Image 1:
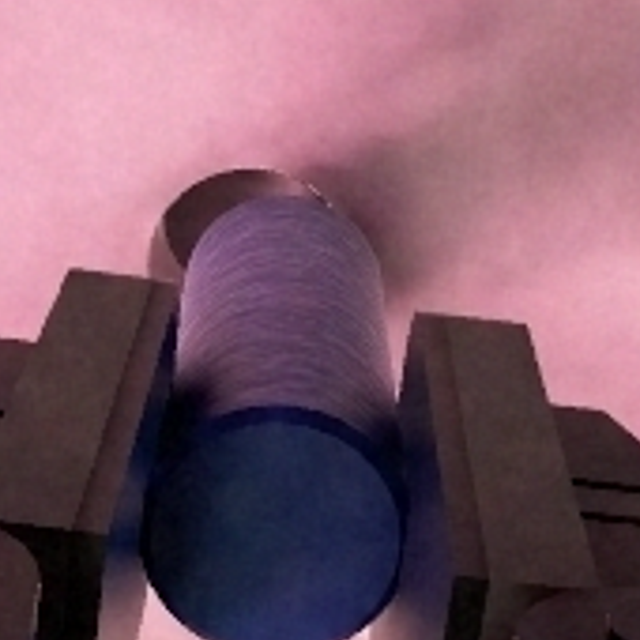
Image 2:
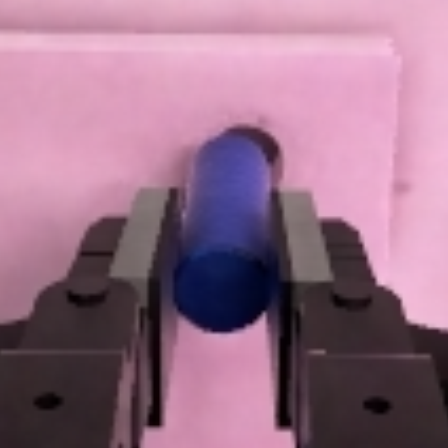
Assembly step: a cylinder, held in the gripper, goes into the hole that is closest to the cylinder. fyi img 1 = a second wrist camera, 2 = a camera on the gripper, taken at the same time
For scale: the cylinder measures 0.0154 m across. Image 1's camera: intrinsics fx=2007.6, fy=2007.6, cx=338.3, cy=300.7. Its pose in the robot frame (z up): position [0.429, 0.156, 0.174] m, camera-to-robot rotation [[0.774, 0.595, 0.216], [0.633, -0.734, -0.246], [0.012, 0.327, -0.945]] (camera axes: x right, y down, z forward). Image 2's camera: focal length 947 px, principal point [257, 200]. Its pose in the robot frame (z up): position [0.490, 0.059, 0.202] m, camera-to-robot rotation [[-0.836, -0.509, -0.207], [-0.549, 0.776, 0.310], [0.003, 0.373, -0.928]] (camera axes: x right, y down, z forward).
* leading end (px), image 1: [283, 287]
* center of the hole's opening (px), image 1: [250, 266]
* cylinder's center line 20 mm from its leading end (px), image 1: [281, 370]
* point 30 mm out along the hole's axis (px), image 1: [237, 407]
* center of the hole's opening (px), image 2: [243, 164]
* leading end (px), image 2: [229, 169]
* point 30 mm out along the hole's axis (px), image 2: [241, 223]
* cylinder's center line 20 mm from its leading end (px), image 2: [226, 212]
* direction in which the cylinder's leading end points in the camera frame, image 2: [0.00, -0.41, 0.91]
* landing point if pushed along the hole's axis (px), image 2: [230, 163]
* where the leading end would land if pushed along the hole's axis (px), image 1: [284, 272]
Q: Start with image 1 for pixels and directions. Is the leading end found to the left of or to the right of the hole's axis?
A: right
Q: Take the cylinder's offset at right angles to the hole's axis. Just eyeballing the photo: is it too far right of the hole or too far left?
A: It's too far right.
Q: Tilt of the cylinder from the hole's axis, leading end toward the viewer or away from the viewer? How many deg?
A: away, 2 deg
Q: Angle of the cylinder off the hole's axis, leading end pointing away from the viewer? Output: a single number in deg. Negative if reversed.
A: 2
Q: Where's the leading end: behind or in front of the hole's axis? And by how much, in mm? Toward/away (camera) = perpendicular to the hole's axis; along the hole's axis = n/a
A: behind, 0.3 mm
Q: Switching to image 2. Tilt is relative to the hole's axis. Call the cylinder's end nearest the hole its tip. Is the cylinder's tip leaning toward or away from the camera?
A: It's leaning toward the camera.
